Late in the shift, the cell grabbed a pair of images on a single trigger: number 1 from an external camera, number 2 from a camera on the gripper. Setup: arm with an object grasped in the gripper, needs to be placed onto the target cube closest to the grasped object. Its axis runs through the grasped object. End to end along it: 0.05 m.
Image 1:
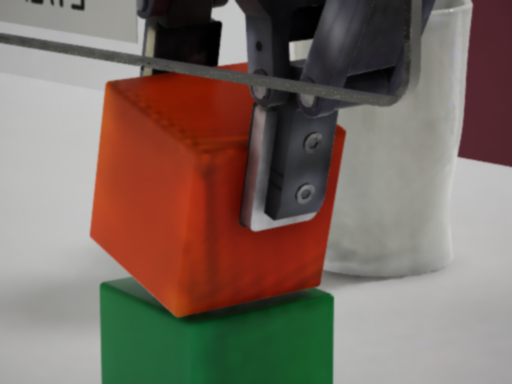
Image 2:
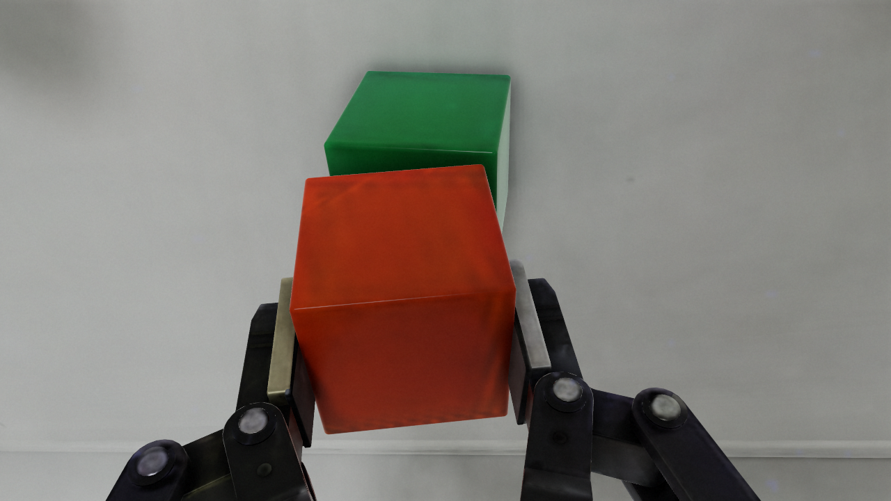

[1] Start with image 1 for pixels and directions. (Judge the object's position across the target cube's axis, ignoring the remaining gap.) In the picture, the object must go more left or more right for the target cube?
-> More right
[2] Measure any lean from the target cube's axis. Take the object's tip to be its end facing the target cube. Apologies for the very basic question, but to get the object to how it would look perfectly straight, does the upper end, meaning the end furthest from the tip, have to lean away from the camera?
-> Yes
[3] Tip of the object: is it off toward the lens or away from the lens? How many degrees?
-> Away from the lens, 13°
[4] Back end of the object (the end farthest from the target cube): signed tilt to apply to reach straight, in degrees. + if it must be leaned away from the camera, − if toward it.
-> 13°
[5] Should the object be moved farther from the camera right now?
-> No
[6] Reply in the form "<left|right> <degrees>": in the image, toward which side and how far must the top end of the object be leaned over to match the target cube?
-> left 7
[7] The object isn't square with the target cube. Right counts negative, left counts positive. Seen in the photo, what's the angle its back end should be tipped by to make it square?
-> 7°
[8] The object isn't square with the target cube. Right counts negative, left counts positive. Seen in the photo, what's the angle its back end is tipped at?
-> -7°
